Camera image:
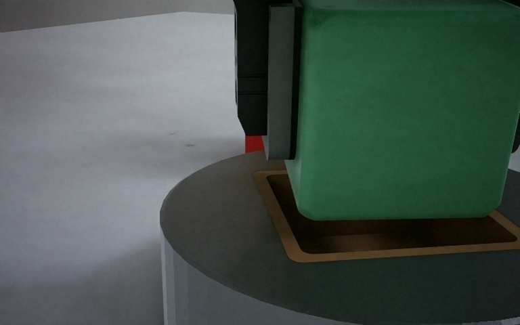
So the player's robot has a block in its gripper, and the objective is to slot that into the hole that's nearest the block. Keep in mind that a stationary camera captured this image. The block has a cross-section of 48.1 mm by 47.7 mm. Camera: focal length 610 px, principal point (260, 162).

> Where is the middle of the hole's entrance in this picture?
(377, 203)
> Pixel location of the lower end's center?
(375, 177)
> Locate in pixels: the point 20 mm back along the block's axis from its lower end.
(383, 106)
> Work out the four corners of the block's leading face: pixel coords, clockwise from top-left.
(278, 143), (432, 142), (499, 220), (300, 224)
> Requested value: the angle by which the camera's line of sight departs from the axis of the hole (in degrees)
68.2
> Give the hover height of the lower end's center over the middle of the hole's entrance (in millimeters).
6.2
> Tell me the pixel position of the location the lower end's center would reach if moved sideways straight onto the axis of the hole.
(378, 182)
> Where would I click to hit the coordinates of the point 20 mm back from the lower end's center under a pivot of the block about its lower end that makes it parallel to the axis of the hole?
(381, 104)
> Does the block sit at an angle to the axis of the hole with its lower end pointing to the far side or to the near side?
Far side
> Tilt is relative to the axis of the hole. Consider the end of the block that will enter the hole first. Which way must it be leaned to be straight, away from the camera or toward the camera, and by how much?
Toward the camera, 5.7°
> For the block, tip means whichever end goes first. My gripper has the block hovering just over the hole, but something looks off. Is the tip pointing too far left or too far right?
Too far left.
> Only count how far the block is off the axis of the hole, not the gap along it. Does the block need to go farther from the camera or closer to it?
Closer to the camera, by 3.2 mm.
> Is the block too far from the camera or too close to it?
Too far from the camera, by 3.2 mm.
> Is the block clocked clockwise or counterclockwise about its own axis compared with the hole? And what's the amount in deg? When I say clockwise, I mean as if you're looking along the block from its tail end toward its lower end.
4.4° clockwise
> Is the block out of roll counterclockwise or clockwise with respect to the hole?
Clockwise
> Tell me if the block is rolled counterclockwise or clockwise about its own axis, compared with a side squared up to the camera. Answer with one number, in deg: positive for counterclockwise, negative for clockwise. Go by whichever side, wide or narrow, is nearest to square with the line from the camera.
16.9
